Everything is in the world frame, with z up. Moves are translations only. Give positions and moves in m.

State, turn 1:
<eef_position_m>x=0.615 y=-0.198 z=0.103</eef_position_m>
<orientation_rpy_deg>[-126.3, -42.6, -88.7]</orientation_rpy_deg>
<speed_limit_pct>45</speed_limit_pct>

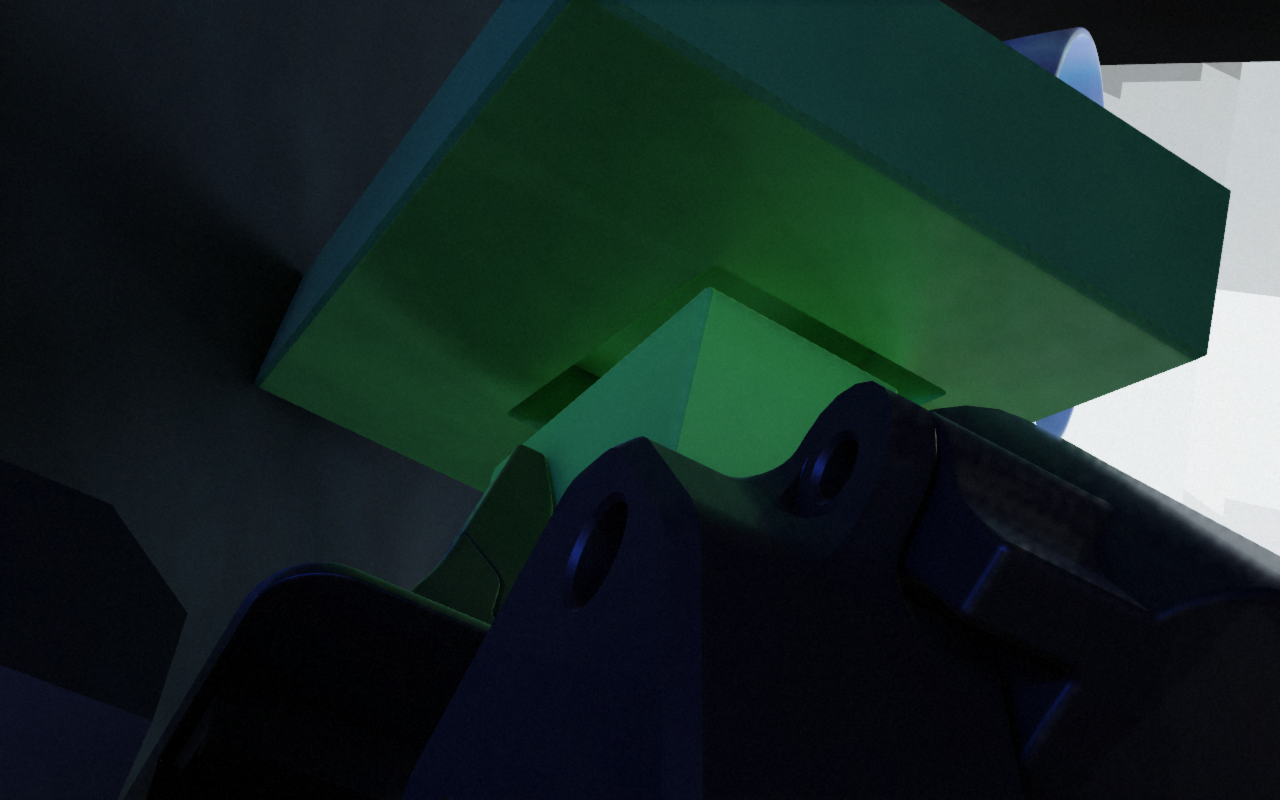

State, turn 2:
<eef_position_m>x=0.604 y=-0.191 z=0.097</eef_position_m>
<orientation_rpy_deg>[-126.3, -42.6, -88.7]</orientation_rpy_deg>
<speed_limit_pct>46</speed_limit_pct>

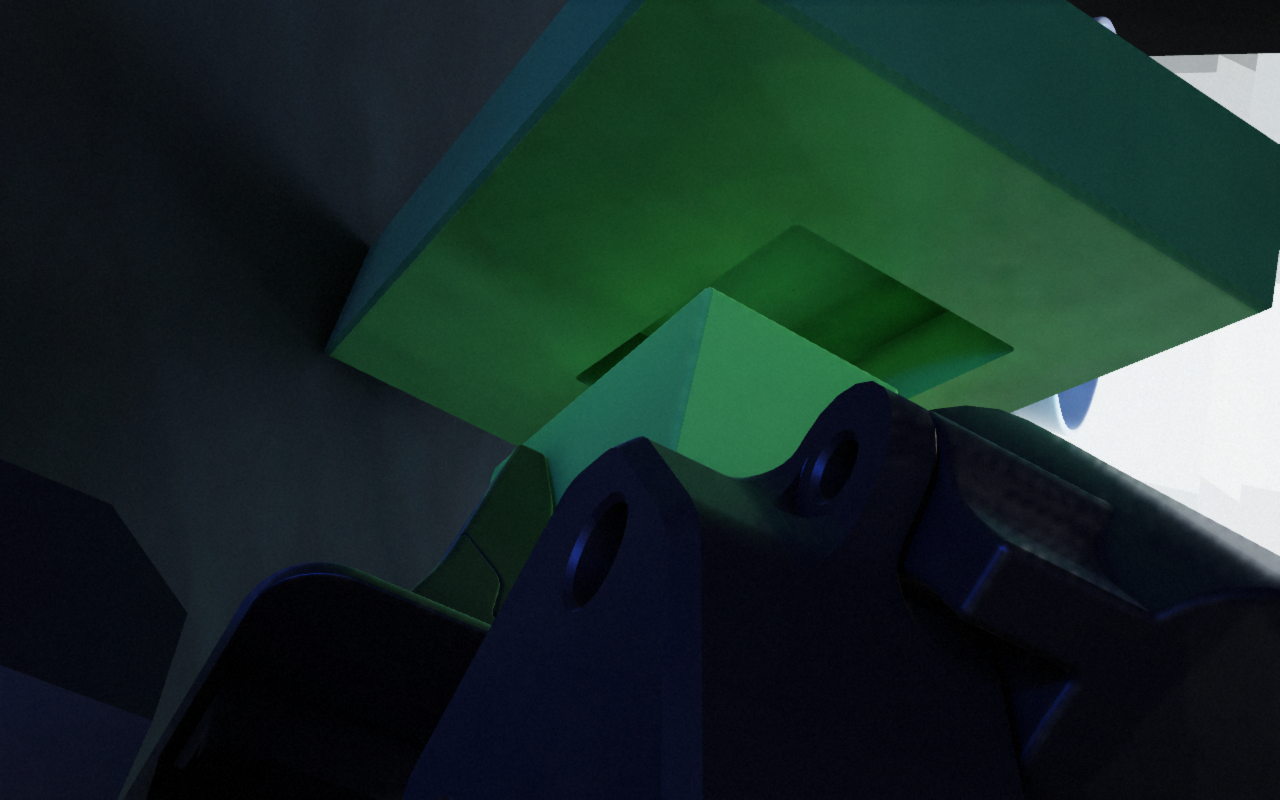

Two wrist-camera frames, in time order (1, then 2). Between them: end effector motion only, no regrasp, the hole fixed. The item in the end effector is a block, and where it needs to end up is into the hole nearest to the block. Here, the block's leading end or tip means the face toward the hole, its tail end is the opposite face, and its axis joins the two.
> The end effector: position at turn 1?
x=0.615 y=-0.198 z=0.103
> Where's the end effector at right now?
x=0.604 y=-0.191 z=0.097
